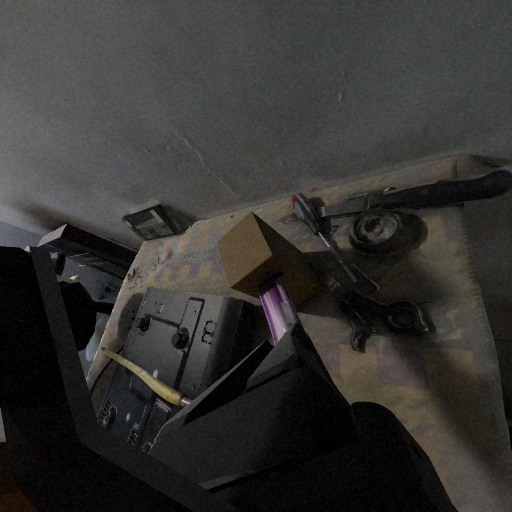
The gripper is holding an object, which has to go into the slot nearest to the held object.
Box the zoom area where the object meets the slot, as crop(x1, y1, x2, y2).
crop(220, 250, 320, 350)
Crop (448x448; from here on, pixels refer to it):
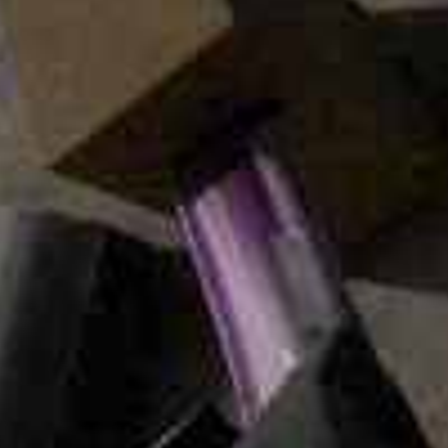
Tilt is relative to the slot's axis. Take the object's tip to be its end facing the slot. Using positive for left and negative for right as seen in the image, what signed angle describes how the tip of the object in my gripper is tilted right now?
-2°
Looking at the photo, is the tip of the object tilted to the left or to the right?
To the right.
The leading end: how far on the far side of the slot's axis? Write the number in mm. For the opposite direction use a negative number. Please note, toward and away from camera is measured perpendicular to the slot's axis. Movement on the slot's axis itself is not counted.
-2.1
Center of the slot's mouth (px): (225, 138)
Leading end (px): (218, 153)
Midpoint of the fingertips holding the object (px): (295, 400)
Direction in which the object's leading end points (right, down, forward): [-0.24, -0.70, 0.67]
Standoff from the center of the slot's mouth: 3.6 mm
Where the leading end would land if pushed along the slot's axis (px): (211, 137)
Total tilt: 4 deg
